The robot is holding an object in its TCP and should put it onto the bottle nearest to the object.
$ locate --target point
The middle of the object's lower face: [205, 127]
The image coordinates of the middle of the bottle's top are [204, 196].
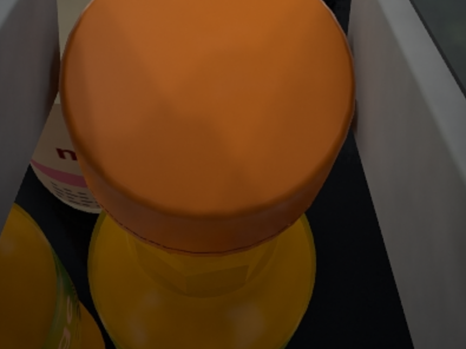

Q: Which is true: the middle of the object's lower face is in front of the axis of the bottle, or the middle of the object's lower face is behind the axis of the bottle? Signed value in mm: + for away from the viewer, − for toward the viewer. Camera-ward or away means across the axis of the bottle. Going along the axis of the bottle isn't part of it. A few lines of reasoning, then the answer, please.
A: Bottom at [205, 127], bottle at [204, 196]
Gap along the axis ≈ 35.9 mm
Pushed straight on, it lands at [203, 214]
Its miss has a component of 18.4 px toward the viewer
Scale that way ≈ 5.81 px/mm
Offset = 18.4 / 5.81 = 3.2 mm
=> -3.2
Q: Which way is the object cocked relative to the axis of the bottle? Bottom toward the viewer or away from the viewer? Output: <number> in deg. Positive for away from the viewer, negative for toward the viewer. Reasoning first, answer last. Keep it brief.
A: Bottom at [205, 127]
10 mm back along its center line: [207, 97]
If it were straight, that would be at [206, 92]
The difference has a component of 4.4 px toward the viewer
At about 7.81 px/mm, that's 4.4 / 7.81 = 0.6 mm
Its rear end leans asin(0.6 / 10) = 3° that way, so its bottom points away from the viewer
=> 3
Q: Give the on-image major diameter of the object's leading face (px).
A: 256 px
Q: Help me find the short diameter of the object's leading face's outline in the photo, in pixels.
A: 241 px
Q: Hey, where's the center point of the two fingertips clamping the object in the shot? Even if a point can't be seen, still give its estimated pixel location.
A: [203, 20]
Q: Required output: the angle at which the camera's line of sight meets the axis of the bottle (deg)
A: 19°
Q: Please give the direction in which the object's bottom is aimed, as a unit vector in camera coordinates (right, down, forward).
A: [-0.06, 0.46, 0.89]
